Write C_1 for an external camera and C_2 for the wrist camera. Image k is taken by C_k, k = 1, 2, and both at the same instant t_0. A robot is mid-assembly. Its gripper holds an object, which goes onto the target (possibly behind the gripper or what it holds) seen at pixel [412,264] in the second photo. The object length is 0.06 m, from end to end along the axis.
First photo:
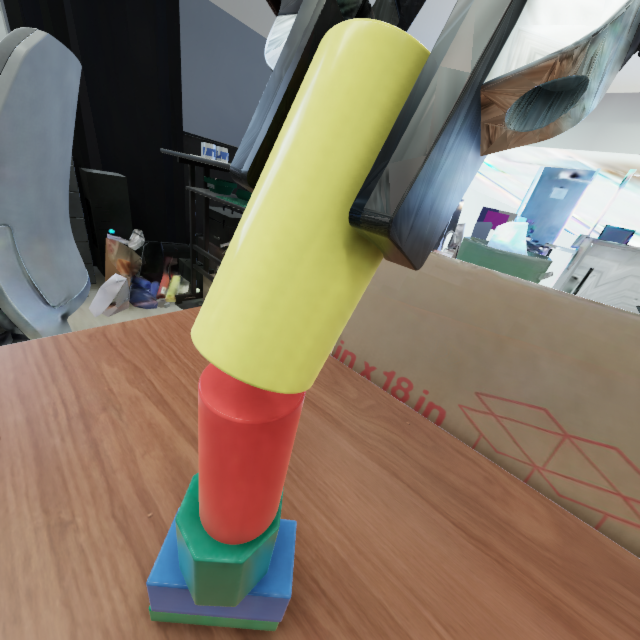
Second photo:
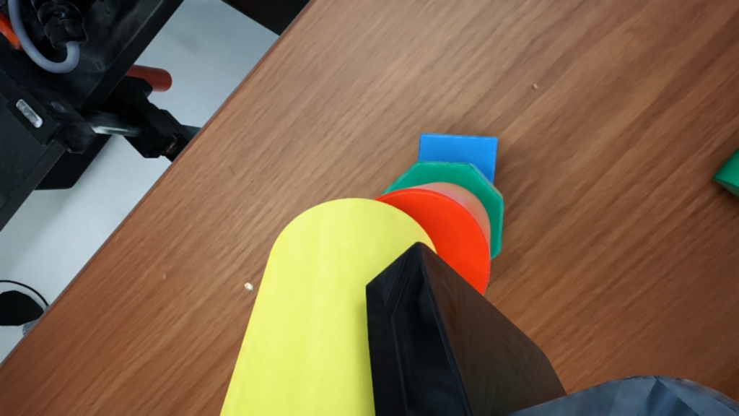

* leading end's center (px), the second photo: (353, 276)
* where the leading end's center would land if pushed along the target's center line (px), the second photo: (371, 262)
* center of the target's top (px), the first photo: (255, 379)
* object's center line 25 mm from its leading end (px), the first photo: (305, 258)
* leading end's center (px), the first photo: (255, 355)
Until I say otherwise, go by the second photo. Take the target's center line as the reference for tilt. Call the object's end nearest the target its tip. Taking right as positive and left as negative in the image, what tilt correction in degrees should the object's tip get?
14°
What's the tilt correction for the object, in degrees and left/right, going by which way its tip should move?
14° right
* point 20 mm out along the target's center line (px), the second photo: (395, 284)
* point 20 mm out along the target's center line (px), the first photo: (262, 317)
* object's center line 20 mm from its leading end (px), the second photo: (355, 347)
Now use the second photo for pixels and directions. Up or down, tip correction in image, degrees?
Down 18°
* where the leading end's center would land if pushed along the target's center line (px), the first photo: (250, 400)
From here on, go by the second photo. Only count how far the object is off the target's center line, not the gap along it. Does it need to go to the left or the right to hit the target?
right
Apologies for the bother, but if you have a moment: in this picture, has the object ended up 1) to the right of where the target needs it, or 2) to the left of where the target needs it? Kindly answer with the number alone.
2
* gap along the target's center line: 14 mm
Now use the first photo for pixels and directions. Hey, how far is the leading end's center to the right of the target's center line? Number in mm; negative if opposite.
-1
